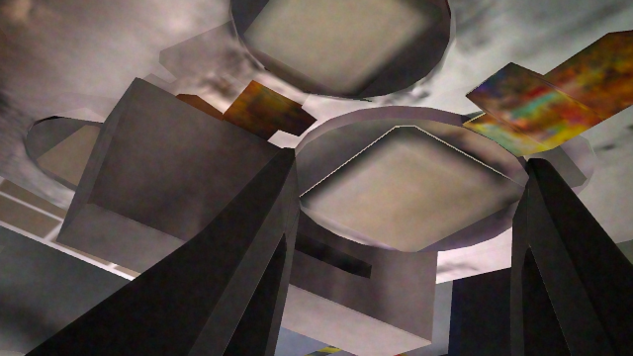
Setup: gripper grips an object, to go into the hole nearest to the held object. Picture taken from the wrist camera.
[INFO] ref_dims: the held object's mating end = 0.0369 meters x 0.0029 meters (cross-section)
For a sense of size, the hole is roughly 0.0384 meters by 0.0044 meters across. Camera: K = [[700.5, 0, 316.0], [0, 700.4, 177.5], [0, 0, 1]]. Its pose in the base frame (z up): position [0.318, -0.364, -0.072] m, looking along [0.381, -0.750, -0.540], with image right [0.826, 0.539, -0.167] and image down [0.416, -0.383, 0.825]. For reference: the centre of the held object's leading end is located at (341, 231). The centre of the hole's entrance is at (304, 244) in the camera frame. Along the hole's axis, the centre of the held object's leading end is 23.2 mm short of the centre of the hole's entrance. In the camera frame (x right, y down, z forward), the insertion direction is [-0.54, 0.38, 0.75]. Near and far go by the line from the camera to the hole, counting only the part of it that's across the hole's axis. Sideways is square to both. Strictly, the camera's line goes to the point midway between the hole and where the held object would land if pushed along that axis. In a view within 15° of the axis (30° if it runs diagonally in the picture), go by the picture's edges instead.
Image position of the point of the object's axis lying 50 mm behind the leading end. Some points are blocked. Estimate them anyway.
(532, 113)
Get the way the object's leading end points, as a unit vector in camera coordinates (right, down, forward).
[-0.51, 0.39, 0.76]
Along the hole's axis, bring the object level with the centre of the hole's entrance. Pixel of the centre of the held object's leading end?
(282, 265)
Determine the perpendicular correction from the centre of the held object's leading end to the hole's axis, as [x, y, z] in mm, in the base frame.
[4.3, 0.0, -7.3]
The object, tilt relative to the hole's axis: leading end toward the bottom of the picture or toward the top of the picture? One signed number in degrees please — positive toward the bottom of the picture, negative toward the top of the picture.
1
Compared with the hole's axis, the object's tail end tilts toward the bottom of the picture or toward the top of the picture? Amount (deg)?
up, 1°
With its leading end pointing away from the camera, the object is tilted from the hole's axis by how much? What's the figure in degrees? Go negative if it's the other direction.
1
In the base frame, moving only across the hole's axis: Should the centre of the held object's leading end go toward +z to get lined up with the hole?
no
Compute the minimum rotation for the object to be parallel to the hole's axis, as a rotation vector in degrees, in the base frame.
[0, 0, -2]
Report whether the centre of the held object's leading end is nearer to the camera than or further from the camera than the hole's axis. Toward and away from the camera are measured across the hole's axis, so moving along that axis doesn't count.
nearer
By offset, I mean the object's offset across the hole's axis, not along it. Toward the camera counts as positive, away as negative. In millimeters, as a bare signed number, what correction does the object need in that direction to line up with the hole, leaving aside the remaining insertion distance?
-8.3
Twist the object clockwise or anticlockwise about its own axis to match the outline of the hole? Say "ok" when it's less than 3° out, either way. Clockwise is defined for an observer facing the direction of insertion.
ok
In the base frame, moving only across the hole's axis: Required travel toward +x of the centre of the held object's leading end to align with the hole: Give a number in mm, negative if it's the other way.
4.3
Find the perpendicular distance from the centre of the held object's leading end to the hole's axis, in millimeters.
8.5 mm
